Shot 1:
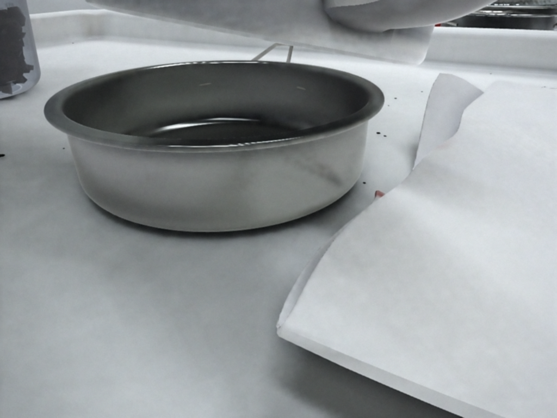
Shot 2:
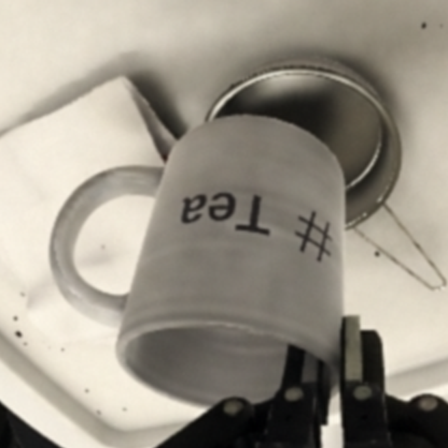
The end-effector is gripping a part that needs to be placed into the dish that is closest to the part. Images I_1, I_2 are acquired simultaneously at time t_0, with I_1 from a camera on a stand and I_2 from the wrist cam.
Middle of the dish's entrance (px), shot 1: x=221, y=87
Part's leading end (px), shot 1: x=259, y=36
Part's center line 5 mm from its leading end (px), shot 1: x=262, y=15
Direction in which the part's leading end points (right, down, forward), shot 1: [-0.17, 0.90, 0.39]
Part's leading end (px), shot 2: x=254, y=182
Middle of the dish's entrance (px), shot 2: x=299, y=161
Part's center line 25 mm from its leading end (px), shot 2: x=248, y=225
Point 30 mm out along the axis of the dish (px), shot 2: x=296, y=199
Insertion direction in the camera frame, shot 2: [-0.01, -0.53, 0.85]
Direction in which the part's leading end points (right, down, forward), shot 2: [0.01, -0.69, 0.72]
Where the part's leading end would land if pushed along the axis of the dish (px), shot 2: x=258, y=162
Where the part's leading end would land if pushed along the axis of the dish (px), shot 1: x=261, y=100
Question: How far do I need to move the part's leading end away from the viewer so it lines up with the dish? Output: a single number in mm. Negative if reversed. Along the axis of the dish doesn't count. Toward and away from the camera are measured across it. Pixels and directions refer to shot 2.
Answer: -4.0
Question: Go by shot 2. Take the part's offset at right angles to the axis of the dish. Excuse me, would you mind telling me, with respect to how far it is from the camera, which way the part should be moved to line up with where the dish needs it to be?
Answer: Nearer the camera
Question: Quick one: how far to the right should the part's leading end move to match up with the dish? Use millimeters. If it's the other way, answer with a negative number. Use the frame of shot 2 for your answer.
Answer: +19.4
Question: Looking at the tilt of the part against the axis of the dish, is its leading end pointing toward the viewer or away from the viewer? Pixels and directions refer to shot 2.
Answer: Toward
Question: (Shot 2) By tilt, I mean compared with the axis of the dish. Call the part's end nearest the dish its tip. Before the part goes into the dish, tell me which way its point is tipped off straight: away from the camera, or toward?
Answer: Toward
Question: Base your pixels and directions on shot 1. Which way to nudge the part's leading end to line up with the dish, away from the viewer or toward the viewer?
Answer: Away
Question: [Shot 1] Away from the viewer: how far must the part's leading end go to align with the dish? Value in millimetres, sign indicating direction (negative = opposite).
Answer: +16.2
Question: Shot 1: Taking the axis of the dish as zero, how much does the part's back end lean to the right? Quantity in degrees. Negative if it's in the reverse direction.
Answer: +10
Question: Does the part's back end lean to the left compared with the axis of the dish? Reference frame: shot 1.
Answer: No
